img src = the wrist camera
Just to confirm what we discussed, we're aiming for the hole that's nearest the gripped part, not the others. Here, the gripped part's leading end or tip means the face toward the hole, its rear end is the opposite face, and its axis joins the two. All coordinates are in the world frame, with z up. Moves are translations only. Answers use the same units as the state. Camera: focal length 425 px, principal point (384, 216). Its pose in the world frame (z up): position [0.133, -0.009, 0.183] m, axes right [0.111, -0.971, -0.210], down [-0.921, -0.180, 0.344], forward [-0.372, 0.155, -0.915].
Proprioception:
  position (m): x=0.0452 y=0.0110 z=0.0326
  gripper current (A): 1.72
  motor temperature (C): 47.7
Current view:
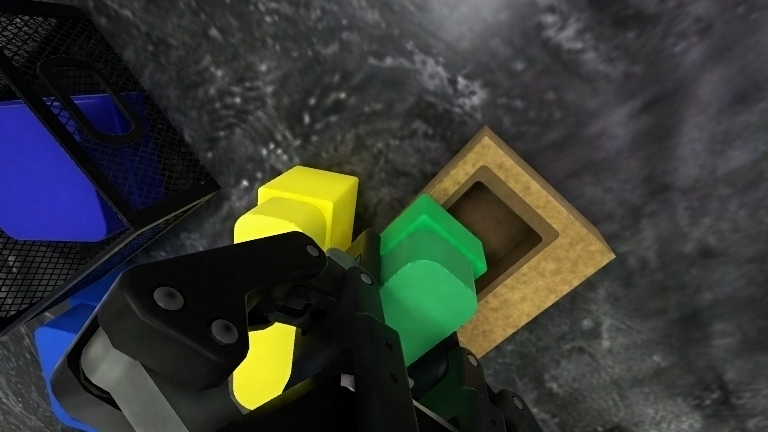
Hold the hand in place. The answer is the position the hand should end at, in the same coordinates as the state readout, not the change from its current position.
x=0.0452 y=0.0110 z=0.0326
